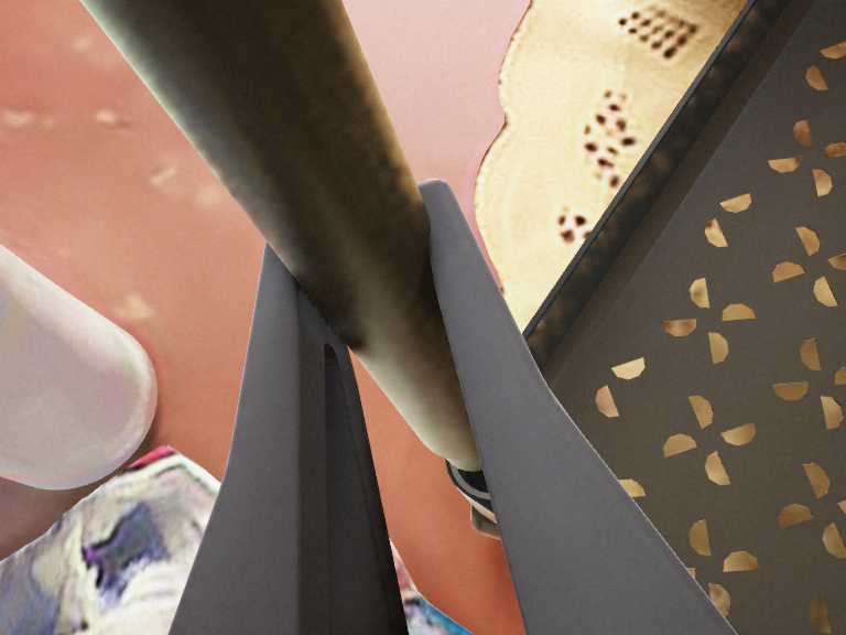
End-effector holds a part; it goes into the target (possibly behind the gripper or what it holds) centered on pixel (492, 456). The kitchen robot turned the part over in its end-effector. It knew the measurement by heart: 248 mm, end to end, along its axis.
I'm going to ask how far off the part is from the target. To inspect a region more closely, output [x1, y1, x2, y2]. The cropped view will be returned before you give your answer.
[390, 380, 560, 550]
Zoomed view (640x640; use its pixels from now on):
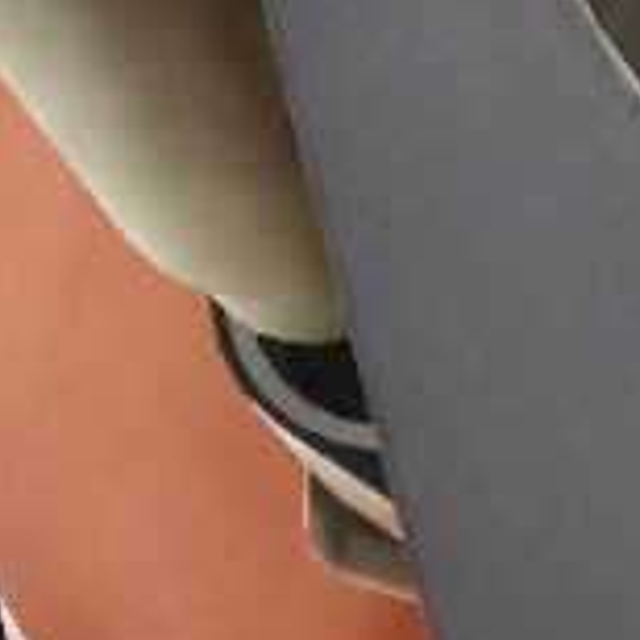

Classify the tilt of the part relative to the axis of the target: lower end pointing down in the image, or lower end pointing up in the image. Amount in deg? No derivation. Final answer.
Down, 2°

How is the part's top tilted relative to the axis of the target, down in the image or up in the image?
Up

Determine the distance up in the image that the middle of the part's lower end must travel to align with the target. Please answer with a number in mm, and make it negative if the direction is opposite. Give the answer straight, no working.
-2.9

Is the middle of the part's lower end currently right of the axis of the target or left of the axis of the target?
Left

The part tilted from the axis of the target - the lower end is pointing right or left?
Right

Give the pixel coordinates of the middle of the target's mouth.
(385, 287)

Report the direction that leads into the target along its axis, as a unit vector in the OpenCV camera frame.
[0.13, 0.32, 0.94]

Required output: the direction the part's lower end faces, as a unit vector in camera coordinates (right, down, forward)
[0.19, 0.36, 0.92]

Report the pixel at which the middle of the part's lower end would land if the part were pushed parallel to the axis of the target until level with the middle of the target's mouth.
(322, 235)
